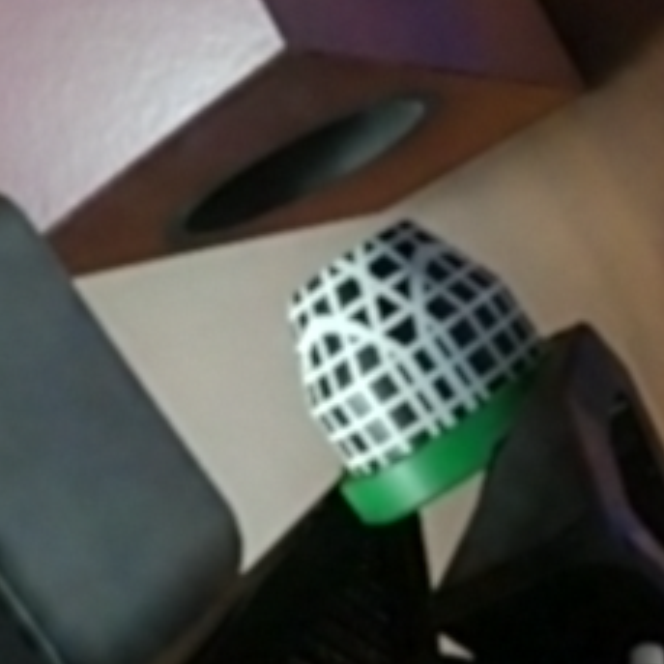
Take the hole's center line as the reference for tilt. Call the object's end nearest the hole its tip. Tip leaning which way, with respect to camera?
Toward the camera.
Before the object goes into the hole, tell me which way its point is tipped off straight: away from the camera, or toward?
Toward
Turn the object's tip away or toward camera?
away
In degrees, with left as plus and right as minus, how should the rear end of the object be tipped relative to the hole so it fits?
+8°
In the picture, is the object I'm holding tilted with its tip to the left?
Yes
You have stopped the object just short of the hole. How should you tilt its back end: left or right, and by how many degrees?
Left, 8°
